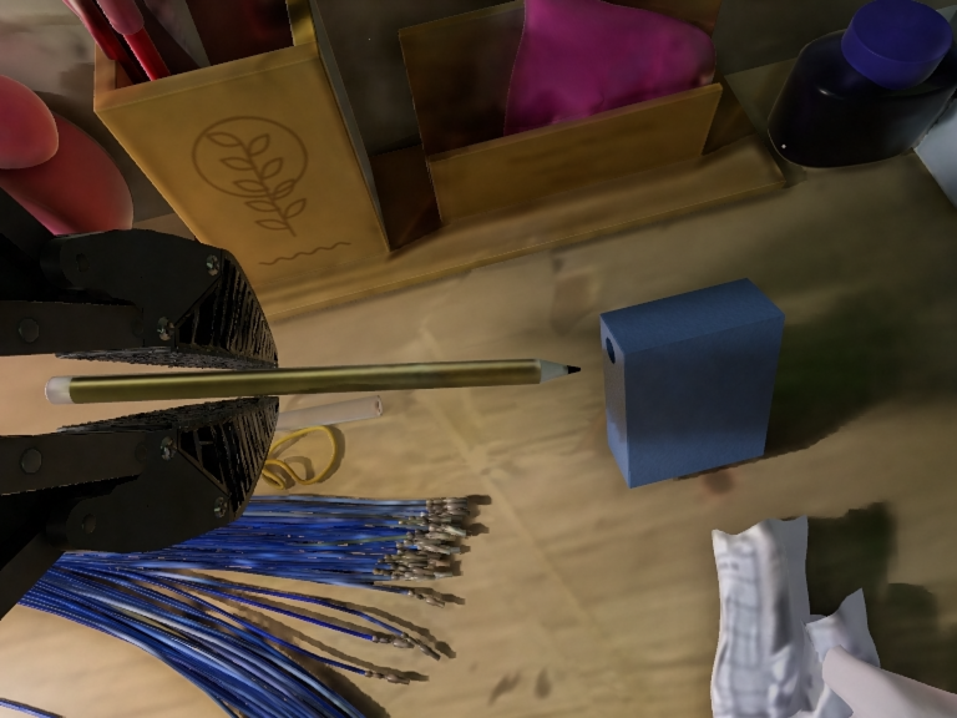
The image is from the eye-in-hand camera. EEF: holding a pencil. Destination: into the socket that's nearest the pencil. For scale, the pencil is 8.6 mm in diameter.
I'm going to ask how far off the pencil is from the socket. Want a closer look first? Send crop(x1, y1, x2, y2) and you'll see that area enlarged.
crop(480, 280, 640, 440)
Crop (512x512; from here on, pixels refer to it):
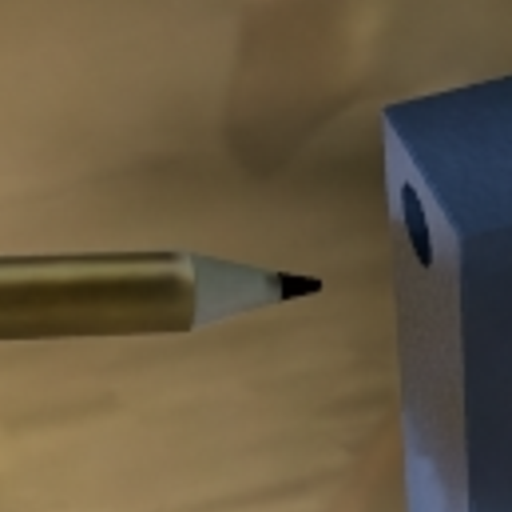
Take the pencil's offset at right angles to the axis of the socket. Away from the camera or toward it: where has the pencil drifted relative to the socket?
Toward it
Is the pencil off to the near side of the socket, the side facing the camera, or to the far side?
near
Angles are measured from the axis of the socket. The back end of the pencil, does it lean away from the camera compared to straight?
No
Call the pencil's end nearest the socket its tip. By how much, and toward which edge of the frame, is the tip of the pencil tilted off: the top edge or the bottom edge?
11° toward the bottom edge
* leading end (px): (323, 285)
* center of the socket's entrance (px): (416, 225)
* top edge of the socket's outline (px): (405, 181)
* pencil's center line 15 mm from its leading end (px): (181, 290)
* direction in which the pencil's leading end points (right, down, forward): [0.99, -0.04, 0.11]
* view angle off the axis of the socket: 77 degrees
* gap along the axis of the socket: 12.0 mm
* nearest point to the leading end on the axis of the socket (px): (307, 252)
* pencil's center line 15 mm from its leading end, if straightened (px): (183, 320)
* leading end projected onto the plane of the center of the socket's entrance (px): (435, 257)
